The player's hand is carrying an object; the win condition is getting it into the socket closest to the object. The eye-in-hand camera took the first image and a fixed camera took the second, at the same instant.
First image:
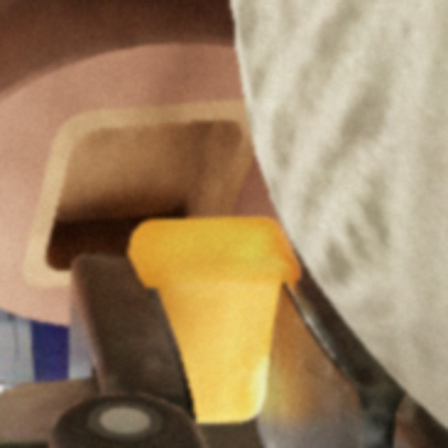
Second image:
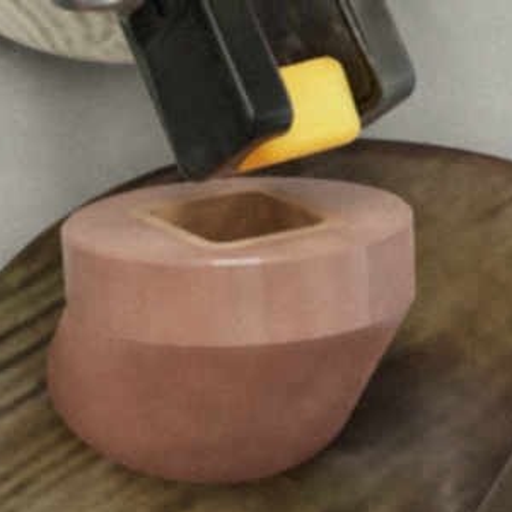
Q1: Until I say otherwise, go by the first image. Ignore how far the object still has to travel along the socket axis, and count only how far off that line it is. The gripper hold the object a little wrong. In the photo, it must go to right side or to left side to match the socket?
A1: Left side
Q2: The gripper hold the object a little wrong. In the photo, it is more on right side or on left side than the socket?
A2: Right side
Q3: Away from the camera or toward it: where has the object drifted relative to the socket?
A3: Away from it
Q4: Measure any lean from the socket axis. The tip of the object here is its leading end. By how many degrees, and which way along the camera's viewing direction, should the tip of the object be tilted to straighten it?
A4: 16° toward the camera
